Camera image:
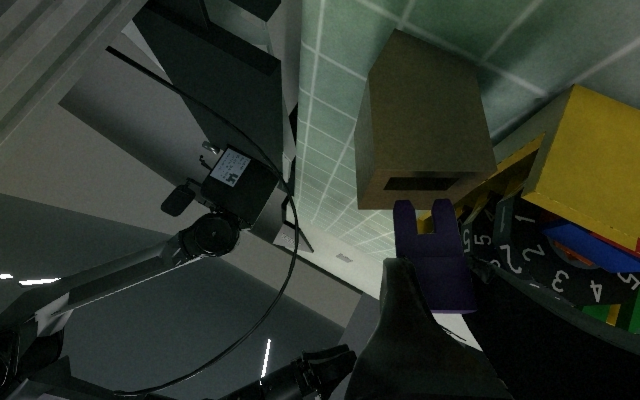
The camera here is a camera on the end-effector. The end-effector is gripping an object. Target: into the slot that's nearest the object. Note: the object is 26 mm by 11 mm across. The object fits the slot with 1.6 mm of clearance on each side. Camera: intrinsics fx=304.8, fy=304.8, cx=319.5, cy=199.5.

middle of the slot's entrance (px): (419, 184)
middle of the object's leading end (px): (421, 200)
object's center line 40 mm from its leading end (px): (434, 292)
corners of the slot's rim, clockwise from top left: (390, 177), (460, 177), (446, 190), (382, 190)
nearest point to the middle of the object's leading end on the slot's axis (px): (421, 195)
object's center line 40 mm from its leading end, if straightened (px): (433, 294)
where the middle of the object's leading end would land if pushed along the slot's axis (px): (420, 189)
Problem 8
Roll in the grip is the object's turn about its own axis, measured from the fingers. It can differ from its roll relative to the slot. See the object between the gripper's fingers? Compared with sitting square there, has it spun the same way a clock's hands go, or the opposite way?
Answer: It has spun the opposite way to a clock's hands, by 9°.
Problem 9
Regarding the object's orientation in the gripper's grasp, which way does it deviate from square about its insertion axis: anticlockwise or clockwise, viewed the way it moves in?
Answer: Anticlockwise
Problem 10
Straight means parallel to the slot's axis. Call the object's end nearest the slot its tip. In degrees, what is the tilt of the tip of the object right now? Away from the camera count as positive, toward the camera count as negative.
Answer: +6°
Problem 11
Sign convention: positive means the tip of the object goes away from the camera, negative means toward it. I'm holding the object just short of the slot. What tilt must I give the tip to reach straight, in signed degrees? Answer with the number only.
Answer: -6
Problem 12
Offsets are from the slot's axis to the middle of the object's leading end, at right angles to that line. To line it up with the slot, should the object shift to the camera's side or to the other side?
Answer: the camera's side
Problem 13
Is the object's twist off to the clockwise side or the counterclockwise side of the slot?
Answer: counterclockwise
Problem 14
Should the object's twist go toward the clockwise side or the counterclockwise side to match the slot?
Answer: clockwise
